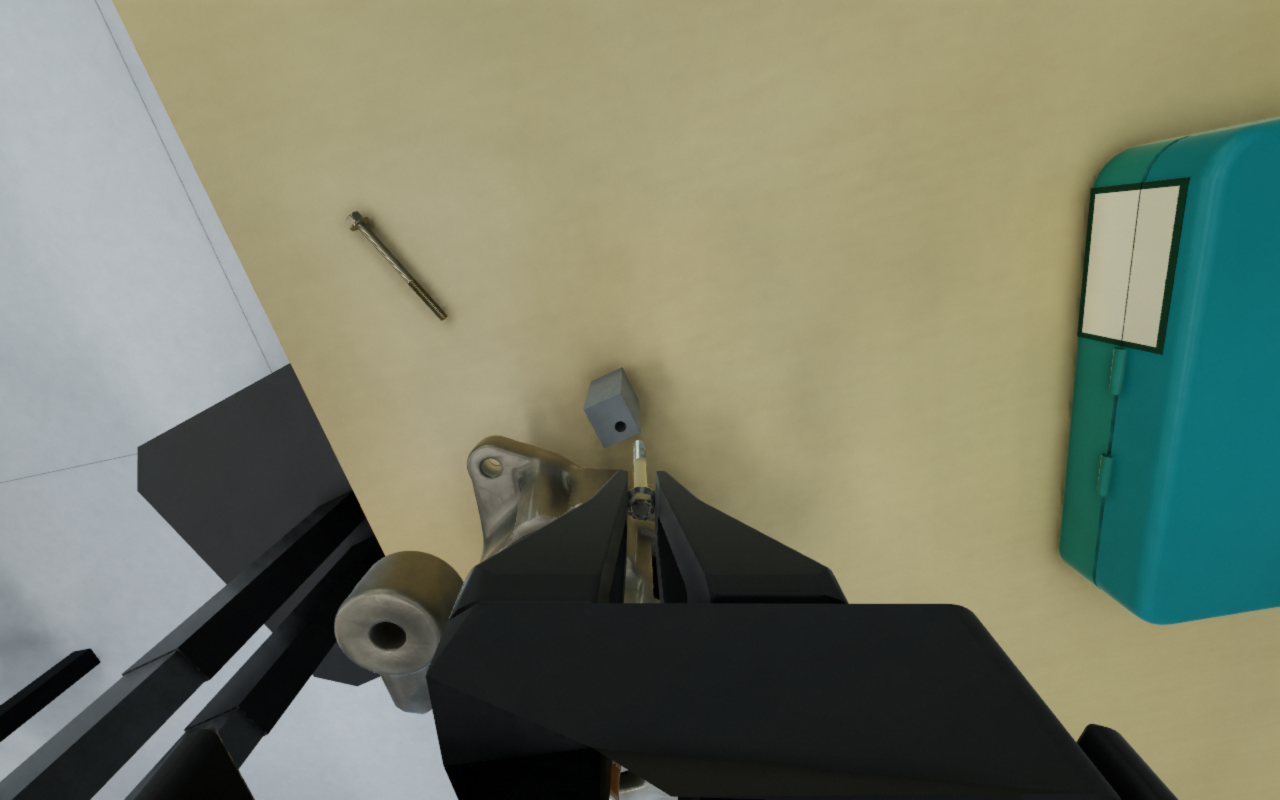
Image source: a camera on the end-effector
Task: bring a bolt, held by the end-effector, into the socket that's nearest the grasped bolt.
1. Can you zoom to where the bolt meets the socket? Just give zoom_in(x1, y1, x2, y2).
zoom_in(590, 390, 690, 490)
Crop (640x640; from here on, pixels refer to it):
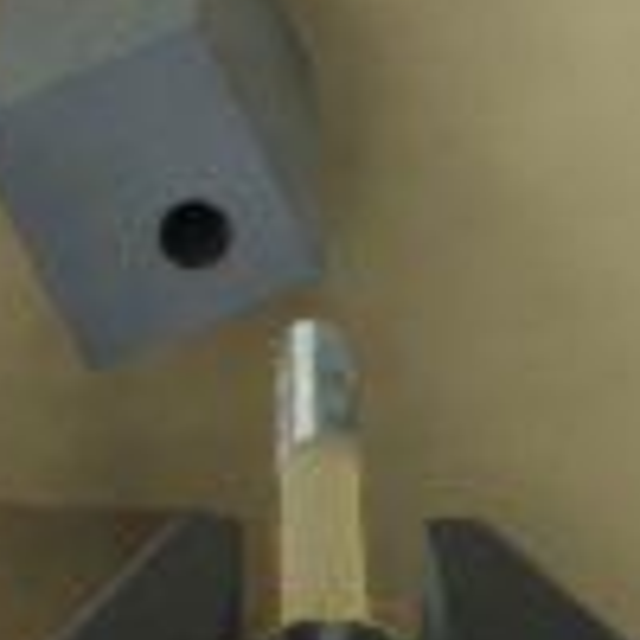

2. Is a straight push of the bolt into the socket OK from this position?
No. Swing the bolt's back end 7° away from the viewer, pivoting on its leading end. Shift the bolt 0.85 cm to the left and 0.27 cm away from the viewer. Then guide it straight in.

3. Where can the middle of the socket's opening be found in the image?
x=195, y=234

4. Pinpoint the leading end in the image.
x=315, y=350

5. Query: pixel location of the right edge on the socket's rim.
x=232, y=235

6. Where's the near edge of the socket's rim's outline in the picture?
x=195, y=199

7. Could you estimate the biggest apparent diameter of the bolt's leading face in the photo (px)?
73 px

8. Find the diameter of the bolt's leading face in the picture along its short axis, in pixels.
69 px

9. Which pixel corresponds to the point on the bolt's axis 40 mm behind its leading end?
x=323, y=573

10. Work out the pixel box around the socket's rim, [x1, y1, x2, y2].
[158, 199, 232, 268]

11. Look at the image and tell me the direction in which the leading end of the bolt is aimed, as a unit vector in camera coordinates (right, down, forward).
[-0.01, -0.21, 0.98]

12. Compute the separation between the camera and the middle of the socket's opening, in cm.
22.9 cm

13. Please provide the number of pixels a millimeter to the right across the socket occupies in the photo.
13.4

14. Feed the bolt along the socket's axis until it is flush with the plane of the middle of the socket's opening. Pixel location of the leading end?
x=309, y=202
